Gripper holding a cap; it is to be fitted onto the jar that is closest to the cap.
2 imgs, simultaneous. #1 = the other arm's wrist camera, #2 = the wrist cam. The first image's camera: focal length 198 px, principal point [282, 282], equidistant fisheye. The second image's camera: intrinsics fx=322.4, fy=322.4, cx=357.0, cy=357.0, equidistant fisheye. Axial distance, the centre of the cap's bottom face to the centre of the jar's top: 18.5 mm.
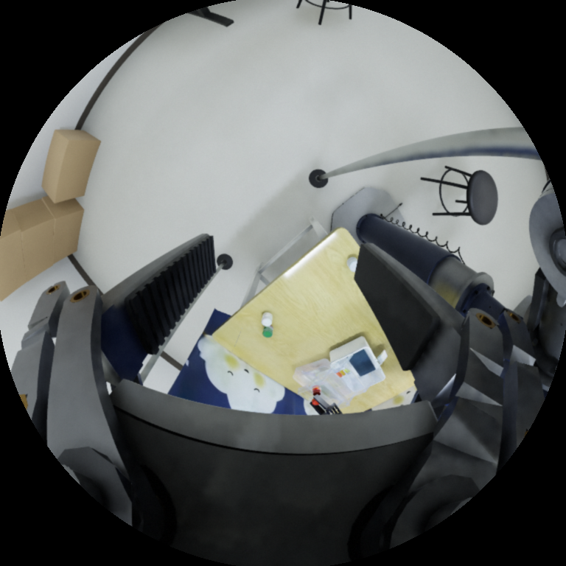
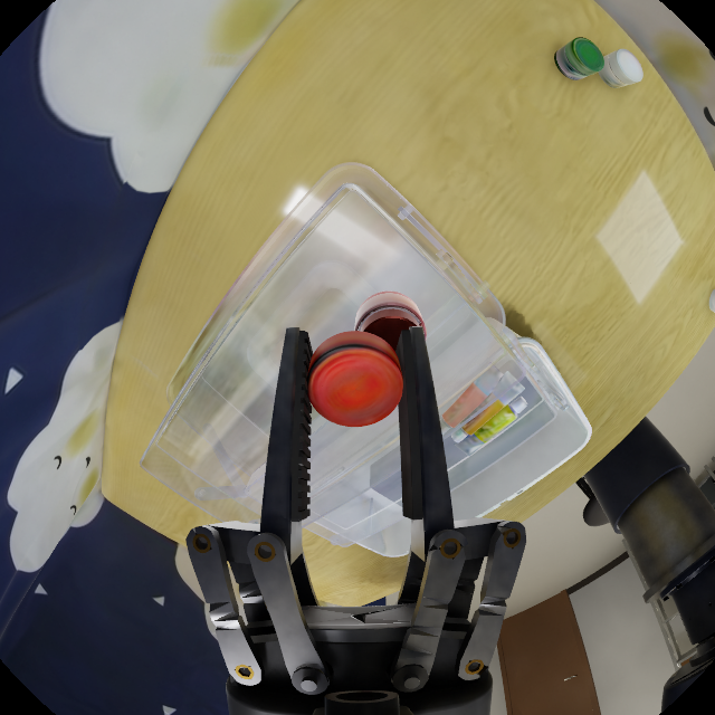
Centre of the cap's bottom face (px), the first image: [316, 400]
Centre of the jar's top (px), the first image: [316, 394]
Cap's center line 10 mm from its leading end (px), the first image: [316, 402]
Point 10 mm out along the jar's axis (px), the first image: [316, 396]
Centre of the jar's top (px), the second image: [391, 347]
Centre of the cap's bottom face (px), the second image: [354, 372]
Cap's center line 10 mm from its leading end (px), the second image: [355, 387]
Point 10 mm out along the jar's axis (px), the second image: [393, 358]
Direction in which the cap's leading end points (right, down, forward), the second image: [-0.02, -0.45, 0.89]
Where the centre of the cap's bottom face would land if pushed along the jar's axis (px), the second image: [356, 350]
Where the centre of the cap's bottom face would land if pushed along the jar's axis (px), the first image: [315, 396]
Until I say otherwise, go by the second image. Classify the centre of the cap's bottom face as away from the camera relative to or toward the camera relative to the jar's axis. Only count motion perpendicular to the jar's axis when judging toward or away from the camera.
Away
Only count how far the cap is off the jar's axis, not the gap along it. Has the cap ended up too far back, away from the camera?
Yes
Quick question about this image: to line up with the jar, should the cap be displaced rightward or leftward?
It should be displaced rightward.
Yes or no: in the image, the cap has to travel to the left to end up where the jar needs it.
No
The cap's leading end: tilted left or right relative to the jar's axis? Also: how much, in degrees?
3.1° left
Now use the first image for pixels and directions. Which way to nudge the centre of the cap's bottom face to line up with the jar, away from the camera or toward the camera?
Toward
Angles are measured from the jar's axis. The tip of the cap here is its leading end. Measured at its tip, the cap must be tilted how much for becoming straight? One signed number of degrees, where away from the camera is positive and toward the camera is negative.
-3.0°
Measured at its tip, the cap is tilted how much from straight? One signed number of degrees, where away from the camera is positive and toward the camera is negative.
+3.0°
